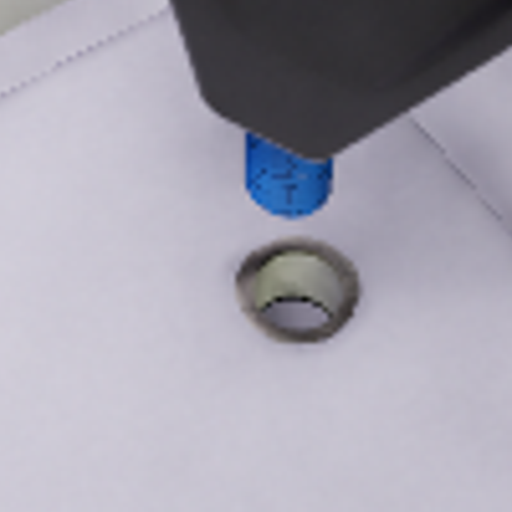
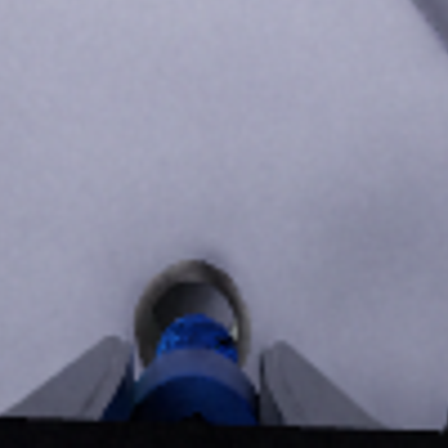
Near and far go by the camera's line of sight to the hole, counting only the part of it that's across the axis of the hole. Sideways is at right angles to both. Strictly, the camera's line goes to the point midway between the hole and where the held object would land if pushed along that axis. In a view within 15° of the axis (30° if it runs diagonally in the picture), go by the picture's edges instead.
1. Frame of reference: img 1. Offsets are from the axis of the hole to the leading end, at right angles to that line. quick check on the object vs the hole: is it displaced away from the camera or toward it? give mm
away from the camera, 0.8 mm
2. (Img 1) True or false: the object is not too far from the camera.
False
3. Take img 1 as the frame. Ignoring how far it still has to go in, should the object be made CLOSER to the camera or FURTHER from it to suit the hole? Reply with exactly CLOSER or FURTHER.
CLOSER
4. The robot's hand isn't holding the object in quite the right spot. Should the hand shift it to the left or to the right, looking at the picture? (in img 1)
It should shift it to the right.
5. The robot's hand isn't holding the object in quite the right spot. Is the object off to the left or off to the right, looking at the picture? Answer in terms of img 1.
It's off to the left.
